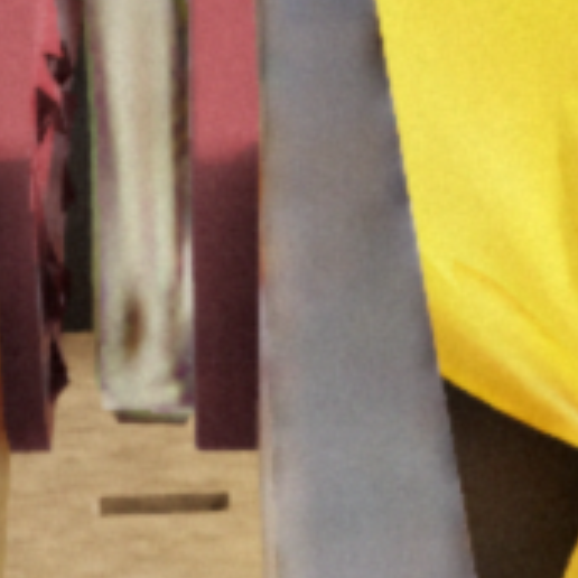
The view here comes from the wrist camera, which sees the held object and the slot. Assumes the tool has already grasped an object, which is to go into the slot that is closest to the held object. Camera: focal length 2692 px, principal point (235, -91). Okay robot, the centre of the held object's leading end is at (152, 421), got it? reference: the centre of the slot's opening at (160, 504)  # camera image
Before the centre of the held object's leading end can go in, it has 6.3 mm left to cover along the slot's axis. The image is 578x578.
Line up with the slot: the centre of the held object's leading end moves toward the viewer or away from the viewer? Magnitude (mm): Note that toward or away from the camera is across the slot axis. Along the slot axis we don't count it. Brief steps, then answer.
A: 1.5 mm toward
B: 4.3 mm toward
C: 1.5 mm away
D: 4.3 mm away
Leading end at (152, 421), slot at (160, 504)
Gap along the axis ≈ 6.3 mm
Pushed straight in, it lands at (156, 513)
Its miss has a component of 8.6 px toward the viewer
Scale that way ≈ 5.59 px/mm
Offset = 8.6 / 5.59 = 1.5 mm
=> C

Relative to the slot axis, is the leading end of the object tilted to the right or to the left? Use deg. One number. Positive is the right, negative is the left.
0

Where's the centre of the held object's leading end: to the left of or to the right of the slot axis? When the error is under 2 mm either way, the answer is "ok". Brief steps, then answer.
Leading end at (152, 421), slot at (160, 504)
Gap along the axis ≈ 6.3 mm
Pushed straight in, it lands at (156, 513)
Its miss has a component of 4.7 px to the left
Scale that way ≈ 15.18 px/mm
Offset = 4.7 / 15.18 = 0.3 mm
=> ok

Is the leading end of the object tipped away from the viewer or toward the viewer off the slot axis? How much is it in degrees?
away, 18°

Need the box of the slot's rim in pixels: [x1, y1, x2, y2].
[91, 492, 229, 515]

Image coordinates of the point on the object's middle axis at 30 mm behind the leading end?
(138, 18)

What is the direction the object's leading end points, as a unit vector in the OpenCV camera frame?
[0.01, 0.89, 0.45]

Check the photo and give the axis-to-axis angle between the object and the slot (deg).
18°
